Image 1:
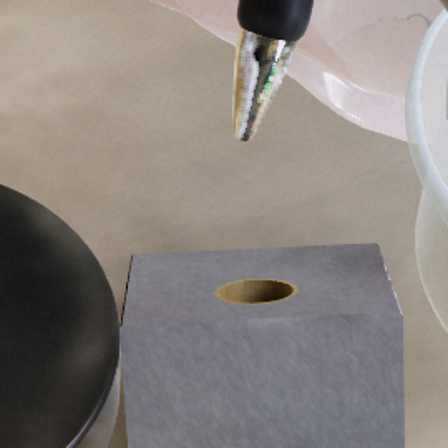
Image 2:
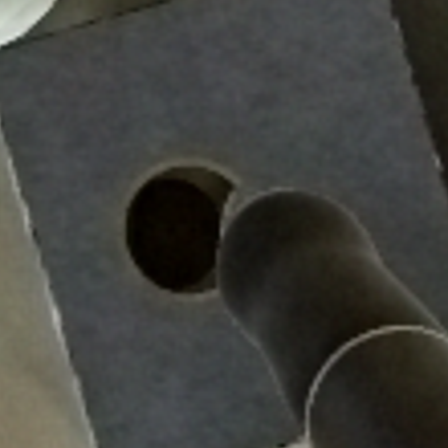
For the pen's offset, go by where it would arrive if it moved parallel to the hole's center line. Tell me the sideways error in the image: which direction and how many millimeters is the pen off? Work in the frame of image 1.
Left, 1.3 mm
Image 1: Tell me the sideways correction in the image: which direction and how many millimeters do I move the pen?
Right, 1.3 mm
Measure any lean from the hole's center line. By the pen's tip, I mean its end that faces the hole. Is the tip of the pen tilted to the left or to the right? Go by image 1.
The tip is tilted to the left.
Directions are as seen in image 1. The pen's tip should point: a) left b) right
b
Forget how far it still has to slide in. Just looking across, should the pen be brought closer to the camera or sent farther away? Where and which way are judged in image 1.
closer
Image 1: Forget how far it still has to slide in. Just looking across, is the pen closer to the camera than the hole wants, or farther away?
farther away
